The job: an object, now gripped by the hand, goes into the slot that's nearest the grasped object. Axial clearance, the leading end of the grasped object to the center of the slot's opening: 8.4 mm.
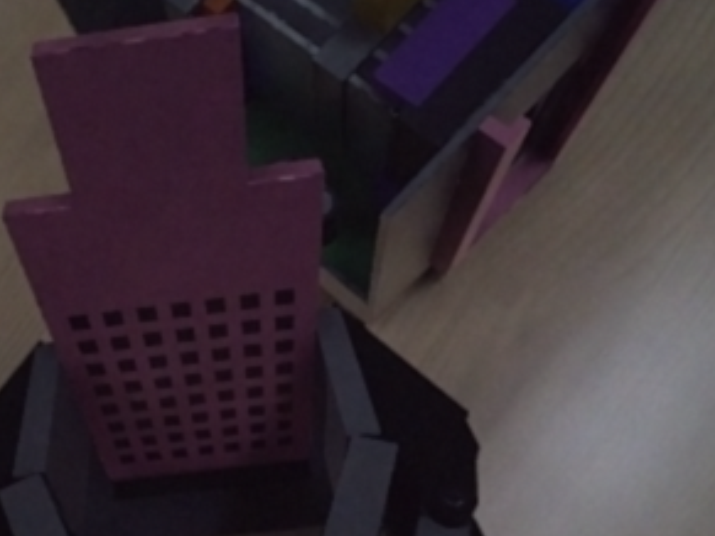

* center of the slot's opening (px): (211, 479)
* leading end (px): (209, 465)
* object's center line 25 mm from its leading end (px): (199, 409)
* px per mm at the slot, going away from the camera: 2.9
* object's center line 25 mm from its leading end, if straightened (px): (200, 412)
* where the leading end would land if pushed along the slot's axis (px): (211, 480)
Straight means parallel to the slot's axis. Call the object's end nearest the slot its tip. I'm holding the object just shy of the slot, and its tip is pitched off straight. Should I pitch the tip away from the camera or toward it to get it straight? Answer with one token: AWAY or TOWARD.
AWAY
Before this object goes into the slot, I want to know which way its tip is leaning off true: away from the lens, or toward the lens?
Toward the lens
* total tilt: 2 degrees
